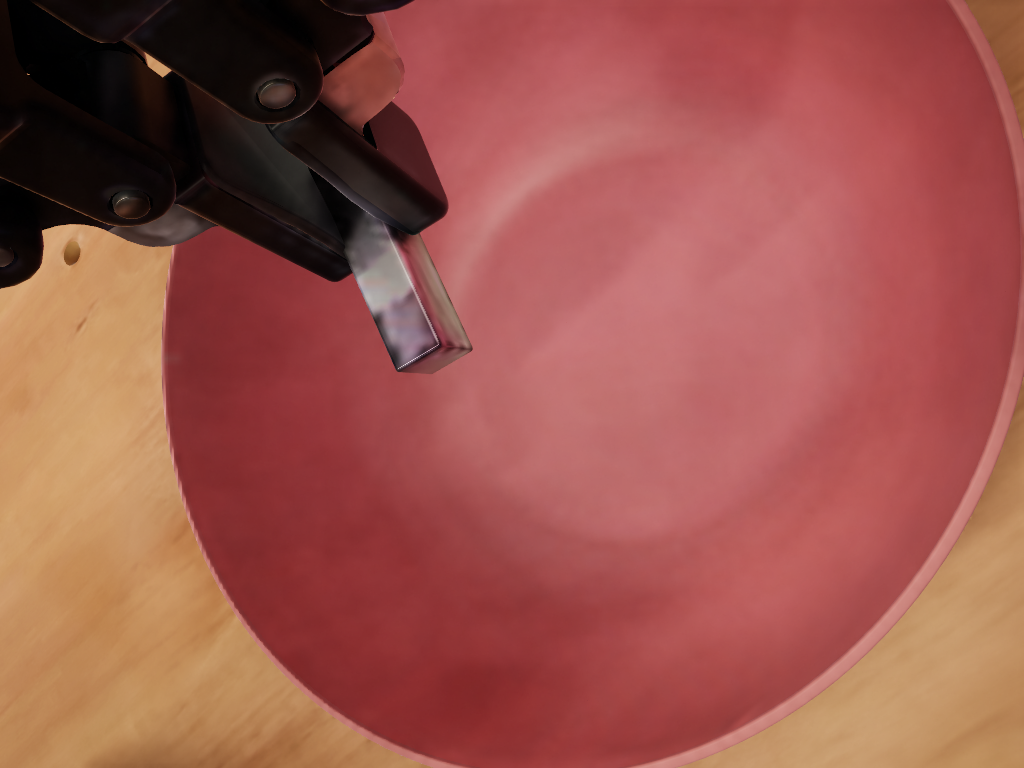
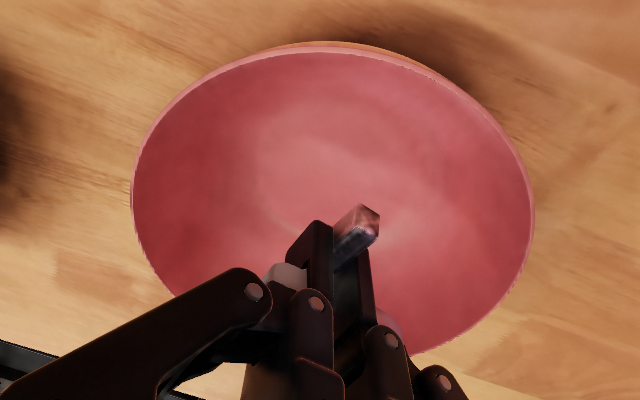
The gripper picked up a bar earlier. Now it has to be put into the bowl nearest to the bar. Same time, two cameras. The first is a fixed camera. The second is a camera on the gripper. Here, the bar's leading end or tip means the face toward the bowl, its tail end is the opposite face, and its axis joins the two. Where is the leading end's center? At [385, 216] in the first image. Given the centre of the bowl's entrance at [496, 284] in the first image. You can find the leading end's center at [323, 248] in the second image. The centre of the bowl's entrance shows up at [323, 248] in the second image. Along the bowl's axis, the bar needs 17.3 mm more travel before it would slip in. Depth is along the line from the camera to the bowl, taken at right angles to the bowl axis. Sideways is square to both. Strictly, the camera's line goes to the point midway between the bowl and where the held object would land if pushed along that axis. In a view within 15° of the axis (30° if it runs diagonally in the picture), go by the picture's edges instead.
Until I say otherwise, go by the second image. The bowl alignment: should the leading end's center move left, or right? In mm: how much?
0.2 mm left
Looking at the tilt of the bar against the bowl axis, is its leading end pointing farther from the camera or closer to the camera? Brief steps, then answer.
Leading end at [323, 248]
10 mm back along its center line: [319, 269]
If it were straight, that would be at [321, 266]
The difference has a component of 2.7 px farther from the camera
At about 2.0 px/mm, that's 2.7 / 2.0 = 1.4 mm
Its tail end leans asin(1.4 / 10) = 8° that way, so its leading end points closer to the camera
Answer: Closer
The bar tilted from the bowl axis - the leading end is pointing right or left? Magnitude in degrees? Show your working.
Leading end at [323, 248]
10 mm back along its center line: [319, 269]
If it were straight, that would be at [321, 266]
The difference has a component of 1.6 px left
At about 2.78 px/mm, that's 1.6 / 2.78 = 0.6 mm
Its tail end leans asin(0.6 / 10) = 3° that way, so its leading end points right
Answer: 3 deg right
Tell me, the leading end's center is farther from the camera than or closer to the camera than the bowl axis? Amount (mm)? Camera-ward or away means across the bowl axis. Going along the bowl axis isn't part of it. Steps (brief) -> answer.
The second image: leading end at [323, 248], bowl at [323, 248]
The first image: leading end at [385, 216], bowl at [496, 284]
Let g be the gap along the axis, d the offset away from the second image's camera, and s the offset to the right in the second image
s ≈ 0.2 mm
In the second image it looks 0.1 mm out along the axis: 0.67 g + 0.75 d = 0.1
In the first image it looks 21.9 mm out along the axis: 0.53 g - 0.83 d - 0.14 s = 21.9
Solving: g = 17.3 mm, d = -15.4 mm
Answer: 15.4 mm closer
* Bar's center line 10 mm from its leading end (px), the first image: [353, 205]
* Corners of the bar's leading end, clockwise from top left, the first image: [303, 93], [342, 63], [475, 350], [431, 375]
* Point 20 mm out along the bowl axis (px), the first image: [435, 256]
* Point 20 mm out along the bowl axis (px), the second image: [318, 281]
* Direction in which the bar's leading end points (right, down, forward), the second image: [0.17, -0.67, 0.73]
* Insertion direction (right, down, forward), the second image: [0.10, -0.57, 0.81]
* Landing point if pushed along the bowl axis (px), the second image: [327, 220]
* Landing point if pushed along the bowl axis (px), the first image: [440, 242]
